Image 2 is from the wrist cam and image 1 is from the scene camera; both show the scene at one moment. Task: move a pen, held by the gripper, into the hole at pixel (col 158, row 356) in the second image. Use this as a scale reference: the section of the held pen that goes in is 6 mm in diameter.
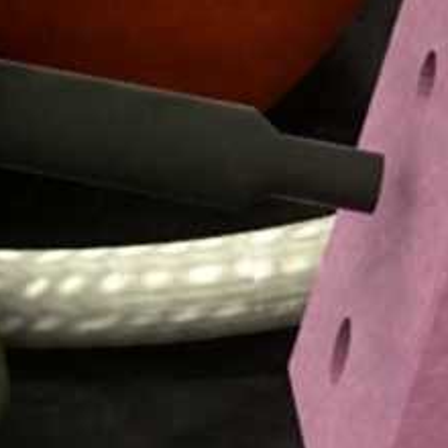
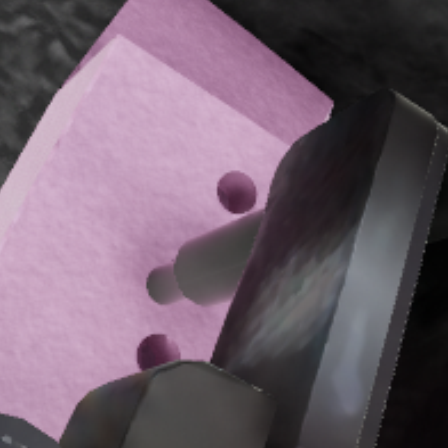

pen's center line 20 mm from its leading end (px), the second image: (231, 262)
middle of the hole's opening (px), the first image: (424, 85)
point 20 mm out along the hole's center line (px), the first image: (226, 39)
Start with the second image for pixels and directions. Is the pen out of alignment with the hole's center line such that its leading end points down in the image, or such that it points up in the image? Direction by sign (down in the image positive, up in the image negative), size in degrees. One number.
1
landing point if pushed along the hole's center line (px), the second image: (157, 288)
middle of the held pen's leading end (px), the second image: (164, 285)
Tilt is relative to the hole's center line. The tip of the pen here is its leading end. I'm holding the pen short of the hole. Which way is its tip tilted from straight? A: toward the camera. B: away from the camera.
A
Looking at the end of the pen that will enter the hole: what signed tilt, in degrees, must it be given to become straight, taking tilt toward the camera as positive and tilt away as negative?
-4°
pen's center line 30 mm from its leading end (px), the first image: (72, 126)
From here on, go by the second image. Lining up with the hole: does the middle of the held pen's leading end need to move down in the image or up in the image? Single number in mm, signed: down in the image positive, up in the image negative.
10.0
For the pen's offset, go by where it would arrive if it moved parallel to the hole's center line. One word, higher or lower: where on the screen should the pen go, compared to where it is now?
lower
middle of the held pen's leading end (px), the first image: (377, 184)
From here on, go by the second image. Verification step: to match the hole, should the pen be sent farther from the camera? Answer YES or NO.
NO
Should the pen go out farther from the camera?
No
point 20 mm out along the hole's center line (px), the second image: (216, 346)
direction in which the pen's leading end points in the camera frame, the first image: [0.98, 0.19, 0.11]
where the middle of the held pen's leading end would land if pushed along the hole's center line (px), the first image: (403, 190)
